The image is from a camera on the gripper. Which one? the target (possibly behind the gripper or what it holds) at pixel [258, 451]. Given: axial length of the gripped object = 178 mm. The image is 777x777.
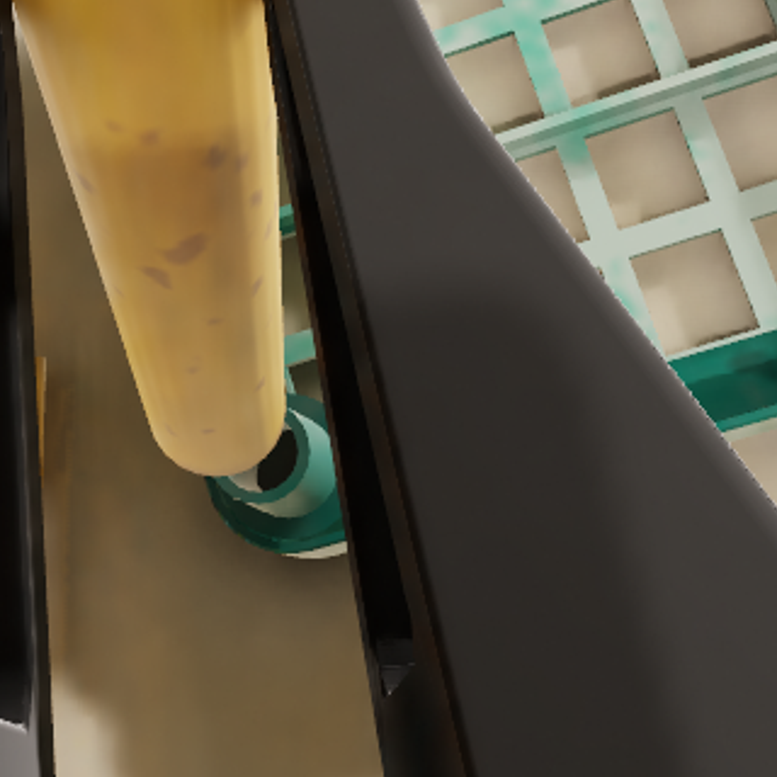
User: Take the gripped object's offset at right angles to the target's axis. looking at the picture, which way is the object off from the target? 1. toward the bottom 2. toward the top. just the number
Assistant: 2
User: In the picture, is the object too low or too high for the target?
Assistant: It's too high in the picture.
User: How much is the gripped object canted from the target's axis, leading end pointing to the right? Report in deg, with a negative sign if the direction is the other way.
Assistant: -11
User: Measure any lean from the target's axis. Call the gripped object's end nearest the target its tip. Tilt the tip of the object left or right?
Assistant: Right
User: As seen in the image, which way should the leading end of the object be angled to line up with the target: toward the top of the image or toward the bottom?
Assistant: top
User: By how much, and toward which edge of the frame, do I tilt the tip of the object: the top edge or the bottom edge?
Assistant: 6° toward the top edge
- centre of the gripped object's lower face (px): [216, 408]
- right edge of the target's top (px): [310, 449]
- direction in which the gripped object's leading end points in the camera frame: [0.14, 0.37, 0.92]
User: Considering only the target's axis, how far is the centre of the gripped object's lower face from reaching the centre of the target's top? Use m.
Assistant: Hard to tell when looking along the axis: about 0.0000 to 0.0210 m. A look from the side would help.
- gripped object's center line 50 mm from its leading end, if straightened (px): [118, 355]
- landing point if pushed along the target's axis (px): [239, 421]
